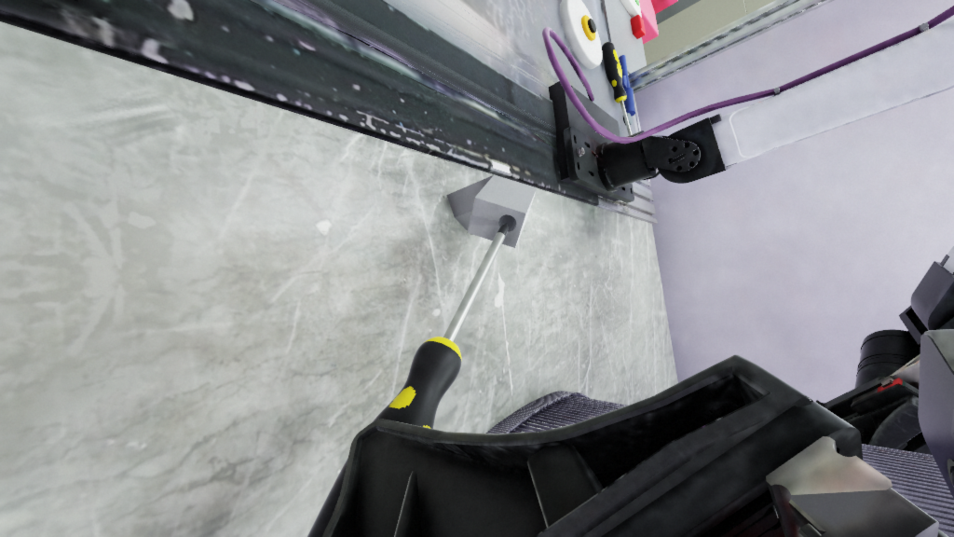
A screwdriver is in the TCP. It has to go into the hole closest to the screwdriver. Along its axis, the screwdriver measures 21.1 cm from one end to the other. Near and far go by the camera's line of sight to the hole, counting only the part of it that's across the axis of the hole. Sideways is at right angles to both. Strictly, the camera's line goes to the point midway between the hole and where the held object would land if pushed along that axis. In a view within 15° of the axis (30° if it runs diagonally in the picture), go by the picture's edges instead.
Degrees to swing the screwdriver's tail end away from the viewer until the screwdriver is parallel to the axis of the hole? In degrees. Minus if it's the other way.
-15
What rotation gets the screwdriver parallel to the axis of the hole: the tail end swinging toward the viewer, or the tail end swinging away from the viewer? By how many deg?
Toward, 15 degrees
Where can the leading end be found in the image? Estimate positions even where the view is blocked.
(506, 223)
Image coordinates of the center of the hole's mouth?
(507, 223)
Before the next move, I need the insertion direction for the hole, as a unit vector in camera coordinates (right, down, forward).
[0.26, -0.47, 0.85]
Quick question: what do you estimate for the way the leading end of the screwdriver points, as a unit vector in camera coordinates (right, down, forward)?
[0.33, -0.65, 0.68]
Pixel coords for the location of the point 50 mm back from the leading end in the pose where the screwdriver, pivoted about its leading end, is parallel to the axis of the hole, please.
(489, 257)
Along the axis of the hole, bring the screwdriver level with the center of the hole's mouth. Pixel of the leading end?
(506, 223)
